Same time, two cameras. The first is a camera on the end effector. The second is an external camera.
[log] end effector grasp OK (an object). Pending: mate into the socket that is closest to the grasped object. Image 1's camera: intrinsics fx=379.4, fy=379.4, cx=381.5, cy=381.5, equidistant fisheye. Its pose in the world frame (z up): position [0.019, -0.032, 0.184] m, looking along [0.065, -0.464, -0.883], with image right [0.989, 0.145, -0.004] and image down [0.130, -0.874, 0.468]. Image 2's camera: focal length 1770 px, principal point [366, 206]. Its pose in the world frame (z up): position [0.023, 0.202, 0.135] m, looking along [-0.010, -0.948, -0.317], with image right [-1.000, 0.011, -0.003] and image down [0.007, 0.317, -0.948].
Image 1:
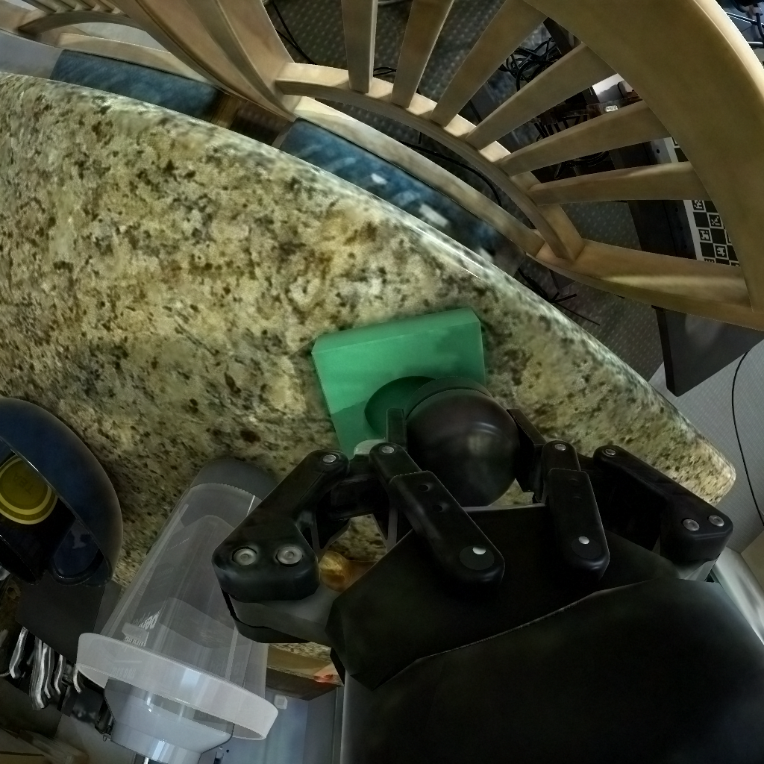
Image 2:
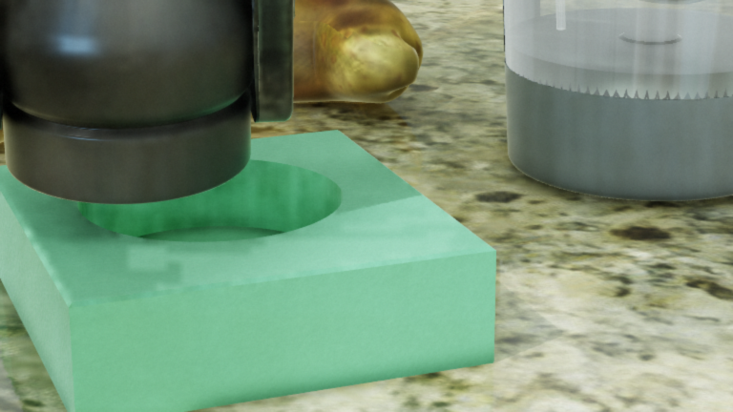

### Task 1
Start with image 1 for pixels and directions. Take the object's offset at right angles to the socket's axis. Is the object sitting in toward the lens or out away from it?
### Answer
in
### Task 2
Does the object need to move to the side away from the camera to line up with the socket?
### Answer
Yes
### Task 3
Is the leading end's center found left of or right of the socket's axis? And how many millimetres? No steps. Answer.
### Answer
right, 17.4 mm
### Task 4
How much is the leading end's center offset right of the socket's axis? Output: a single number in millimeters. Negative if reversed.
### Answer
17.4
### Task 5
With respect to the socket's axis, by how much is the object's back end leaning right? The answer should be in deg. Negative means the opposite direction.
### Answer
1
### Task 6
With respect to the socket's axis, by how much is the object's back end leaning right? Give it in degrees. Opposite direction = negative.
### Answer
1
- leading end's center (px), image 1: [450, 421]
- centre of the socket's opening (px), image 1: [414, 422]
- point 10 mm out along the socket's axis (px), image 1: [415, 434]
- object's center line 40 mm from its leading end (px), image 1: [465, 471]
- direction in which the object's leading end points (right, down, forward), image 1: [0.01, -0.39, 0.92]
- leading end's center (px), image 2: [129, 157]
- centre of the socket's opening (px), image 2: [210, 197]
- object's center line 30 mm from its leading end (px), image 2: [122, 8]
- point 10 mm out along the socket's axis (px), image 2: [209, 149]
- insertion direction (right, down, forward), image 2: [0.00, 0.95, 0.32]
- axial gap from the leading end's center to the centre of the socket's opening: 11.7 mm
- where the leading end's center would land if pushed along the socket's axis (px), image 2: [132, 214]
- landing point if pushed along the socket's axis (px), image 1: [446, 408]
